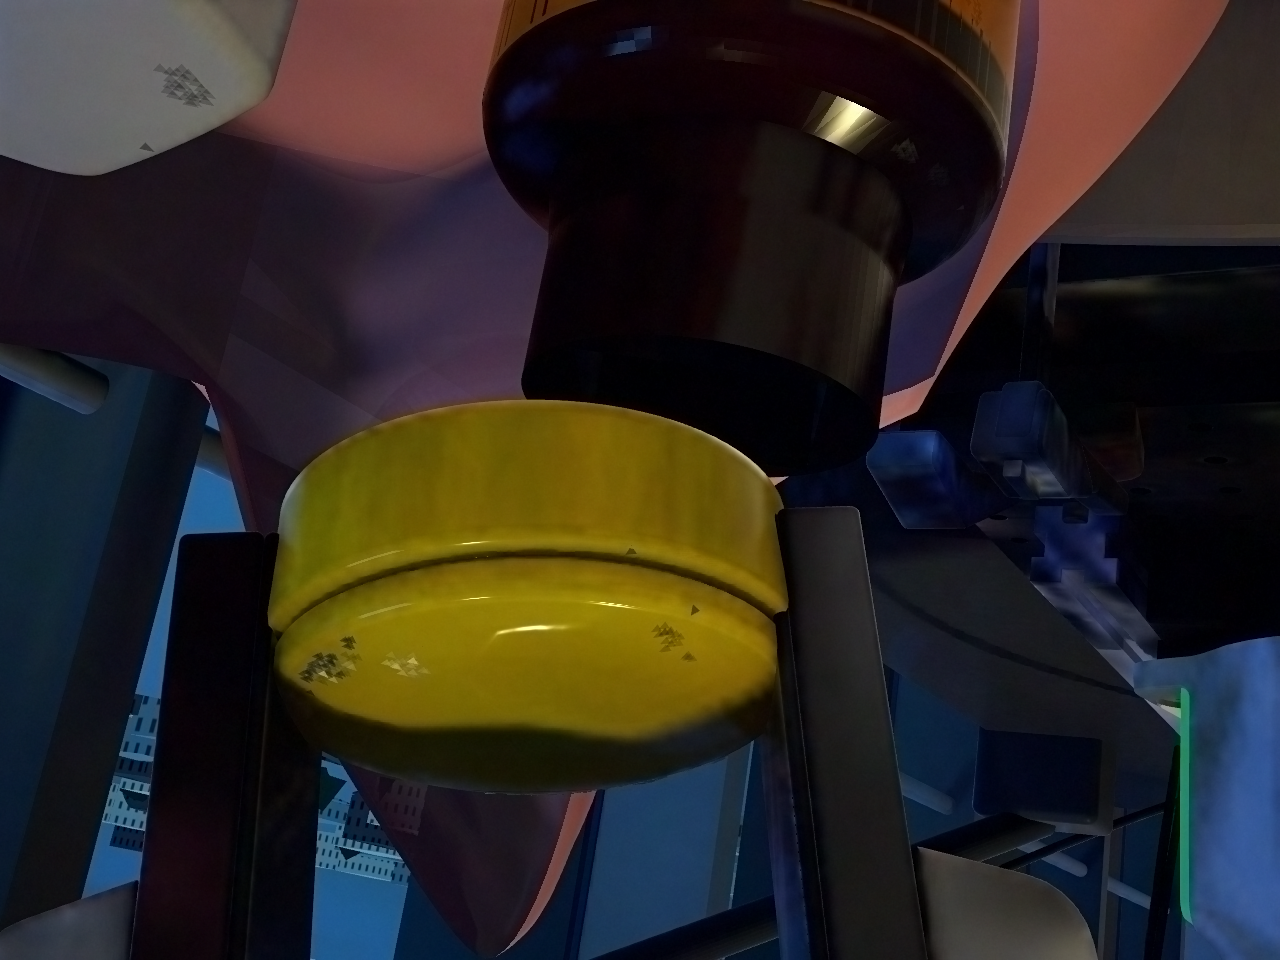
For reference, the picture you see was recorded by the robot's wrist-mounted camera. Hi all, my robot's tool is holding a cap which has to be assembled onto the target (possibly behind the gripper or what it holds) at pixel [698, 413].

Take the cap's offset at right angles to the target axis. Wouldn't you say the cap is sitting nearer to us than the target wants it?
Yes

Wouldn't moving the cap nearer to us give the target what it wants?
No

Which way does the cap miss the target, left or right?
left

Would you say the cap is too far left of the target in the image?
Yes

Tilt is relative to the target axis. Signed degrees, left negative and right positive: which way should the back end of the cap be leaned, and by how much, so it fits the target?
-10°

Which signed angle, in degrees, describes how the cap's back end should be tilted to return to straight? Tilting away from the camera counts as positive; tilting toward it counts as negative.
+13°
